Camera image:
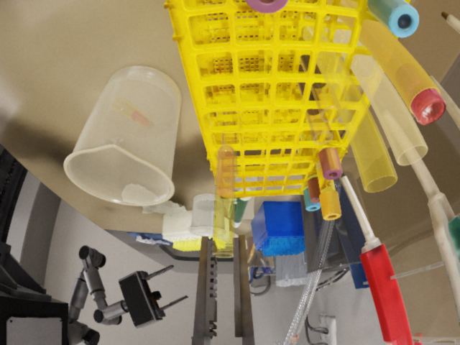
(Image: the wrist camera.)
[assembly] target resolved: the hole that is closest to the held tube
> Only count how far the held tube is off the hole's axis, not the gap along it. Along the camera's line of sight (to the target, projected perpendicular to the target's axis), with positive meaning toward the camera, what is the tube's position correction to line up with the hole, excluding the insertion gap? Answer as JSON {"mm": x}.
{"mm": 2.7}
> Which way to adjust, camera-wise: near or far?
Near.
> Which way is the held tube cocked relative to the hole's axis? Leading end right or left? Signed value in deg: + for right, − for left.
1
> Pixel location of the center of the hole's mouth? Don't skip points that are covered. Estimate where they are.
(226, 141)
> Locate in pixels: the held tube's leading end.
(226, 145)
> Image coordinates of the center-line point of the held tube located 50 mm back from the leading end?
(224, 213)
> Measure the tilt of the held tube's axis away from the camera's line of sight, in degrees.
51 degrees
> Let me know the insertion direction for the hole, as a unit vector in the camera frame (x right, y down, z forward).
[0.00, -0.87, 0.50]
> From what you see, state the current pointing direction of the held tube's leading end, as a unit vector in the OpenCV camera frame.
[0.02, -0.85, 0.53]
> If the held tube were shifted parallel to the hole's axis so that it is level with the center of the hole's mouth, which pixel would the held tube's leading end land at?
(226, 144)
